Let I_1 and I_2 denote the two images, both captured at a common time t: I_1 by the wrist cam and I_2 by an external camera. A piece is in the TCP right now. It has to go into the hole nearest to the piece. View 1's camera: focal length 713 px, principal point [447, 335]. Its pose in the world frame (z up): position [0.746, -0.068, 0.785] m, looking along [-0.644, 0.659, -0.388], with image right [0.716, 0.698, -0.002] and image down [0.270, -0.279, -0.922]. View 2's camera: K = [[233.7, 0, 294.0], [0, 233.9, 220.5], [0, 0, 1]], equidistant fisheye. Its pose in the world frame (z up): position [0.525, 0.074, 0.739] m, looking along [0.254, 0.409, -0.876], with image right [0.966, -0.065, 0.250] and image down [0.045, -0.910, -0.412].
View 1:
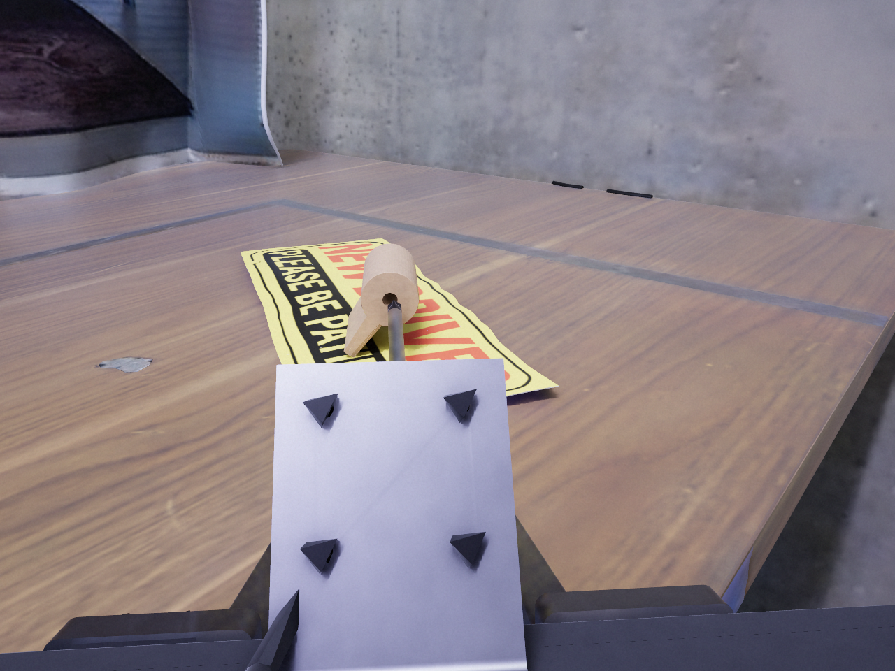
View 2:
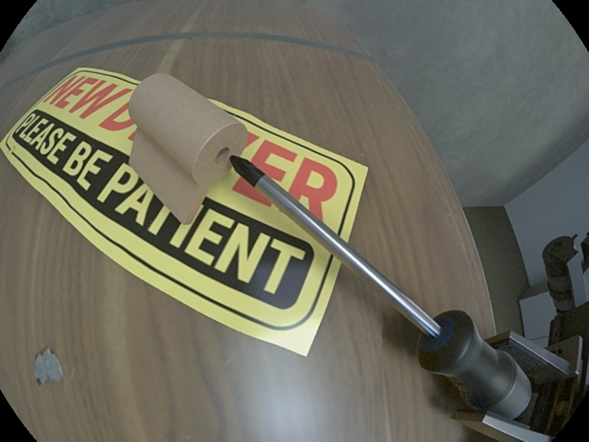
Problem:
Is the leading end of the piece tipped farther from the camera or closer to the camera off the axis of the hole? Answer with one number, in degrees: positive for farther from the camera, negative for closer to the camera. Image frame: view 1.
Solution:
-2.8
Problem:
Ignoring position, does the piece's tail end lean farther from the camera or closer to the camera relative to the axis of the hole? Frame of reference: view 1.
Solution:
Farther
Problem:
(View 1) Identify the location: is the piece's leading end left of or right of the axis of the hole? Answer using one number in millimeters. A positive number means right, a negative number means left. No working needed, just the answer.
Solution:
1.8
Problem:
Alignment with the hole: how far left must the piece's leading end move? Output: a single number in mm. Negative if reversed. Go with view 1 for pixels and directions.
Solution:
1.8
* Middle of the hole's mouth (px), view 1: [390, 300]
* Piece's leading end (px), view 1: [394, 301]
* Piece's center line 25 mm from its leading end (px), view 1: [395, 325]
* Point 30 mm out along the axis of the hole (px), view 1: [390, 325]
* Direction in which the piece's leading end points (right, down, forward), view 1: [-0.08, -0.43, 0.90]
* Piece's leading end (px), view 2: [230, 156]
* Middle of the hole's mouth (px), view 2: [222, 155]
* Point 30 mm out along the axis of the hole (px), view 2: [289, 210]
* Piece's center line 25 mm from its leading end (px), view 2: [286, 203]
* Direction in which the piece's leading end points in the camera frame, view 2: [-0.76, -0.65, 0.03]
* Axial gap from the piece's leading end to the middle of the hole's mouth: 2.5 mm
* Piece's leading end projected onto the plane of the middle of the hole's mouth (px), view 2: [225, 152]
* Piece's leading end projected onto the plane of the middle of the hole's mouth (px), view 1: [394, 299]
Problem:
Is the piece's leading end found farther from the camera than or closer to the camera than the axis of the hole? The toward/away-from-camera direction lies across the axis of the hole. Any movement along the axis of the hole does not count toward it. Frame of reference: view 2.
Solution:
Farther
